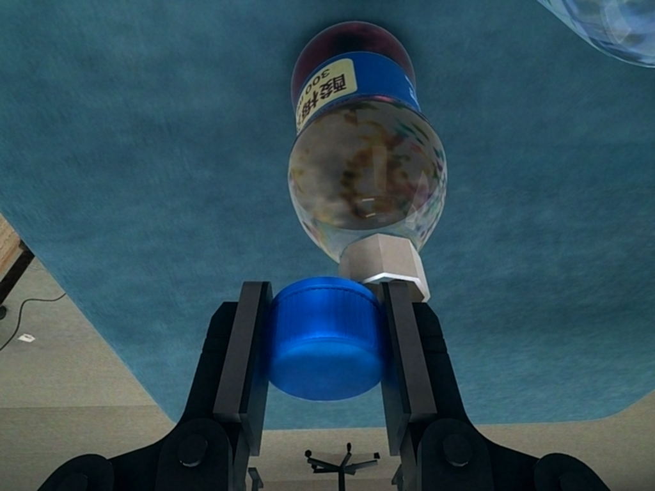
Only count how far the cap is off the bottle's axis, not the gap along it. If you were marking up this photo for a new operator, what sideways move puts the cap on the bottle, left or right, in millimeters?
Right, 16.9 mm
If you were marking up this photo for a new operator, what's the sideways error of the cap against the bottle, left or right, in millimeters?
Left, 16.9 mm
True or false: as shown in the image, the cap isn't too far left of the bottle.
False
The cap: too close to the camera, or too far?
Too close
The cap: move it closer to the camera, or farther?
Farther
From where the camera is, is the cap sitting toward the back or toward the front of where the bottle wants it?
front
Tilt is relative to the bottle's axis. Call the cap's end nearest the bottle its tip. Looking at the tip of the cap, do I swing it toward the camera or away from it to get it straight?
Toward
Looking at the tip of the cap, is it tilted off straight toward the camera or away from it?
Away
